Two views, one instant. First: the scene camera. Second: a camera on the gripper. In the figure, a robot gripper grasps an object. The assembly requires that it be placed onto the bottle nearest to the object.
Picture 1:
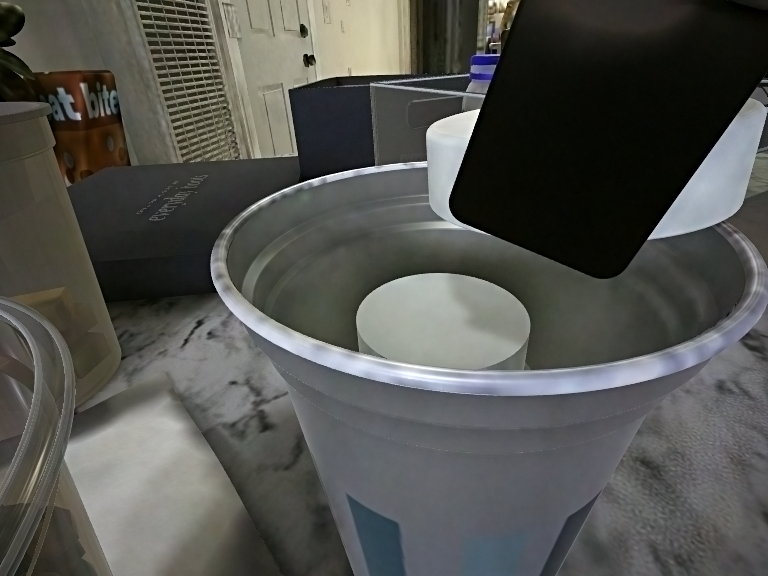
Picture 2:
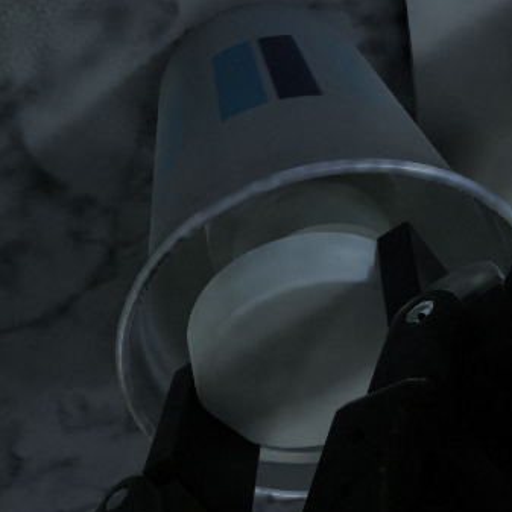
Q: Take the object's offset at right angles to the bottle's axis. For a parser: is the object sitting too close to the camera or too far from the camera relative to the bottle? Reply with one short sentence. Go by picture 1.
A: It is too close to the camera.
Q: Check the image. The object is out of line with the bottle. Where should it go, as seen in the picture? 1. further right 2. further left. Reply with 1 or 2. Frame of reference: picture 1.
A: 2
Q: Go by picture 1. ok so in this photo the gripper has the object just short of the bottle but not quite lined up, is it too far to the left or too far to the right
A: too far to the right
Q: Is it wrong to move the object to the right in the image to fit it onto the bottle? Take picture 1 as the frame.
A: Yes
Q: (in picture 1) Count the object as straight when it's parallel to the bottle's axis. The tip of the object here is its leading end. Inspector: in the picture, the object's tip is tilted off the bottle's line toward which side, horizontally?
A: Right
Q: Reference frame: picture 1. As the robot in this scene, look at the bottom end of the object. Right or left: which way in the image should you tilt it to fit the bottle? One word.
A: left
